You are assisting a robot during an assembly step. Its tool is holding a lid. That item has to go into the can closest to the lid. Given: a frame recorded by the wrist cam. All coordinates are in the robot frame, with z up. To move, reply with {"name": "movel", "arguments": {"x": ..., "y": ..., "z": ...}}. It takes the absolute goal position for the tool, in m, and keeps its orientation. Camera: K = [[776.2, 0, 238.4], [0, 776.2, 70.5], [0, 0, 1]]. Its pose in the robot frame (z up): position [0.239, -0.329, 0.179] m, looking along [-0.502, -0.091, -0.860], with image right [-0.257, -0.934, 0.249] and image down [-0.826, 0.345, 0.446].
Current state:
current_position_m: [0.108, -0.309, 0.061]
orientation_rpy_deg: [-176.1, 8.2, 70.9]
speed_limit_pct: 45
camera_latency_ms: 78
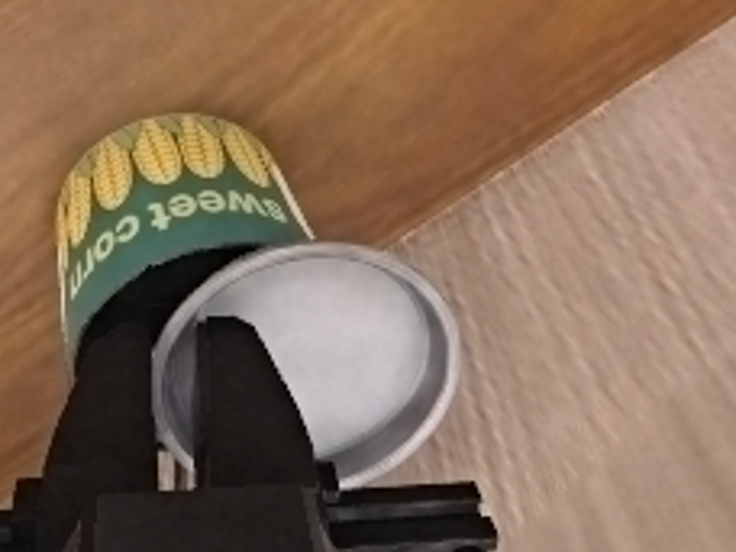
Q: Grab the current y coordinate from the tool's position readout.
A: -0.309
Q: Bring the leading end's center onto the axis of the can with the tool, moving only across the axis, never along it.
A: {"name": "movel", "arguments": {"x": 0.108, "y": -0.291, "z": 0.061}}
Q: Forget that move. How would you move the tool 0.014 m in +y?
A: {"name": "movel", "arguments": {"x": 0.108, "y": -0.295, "z": 0.061}}
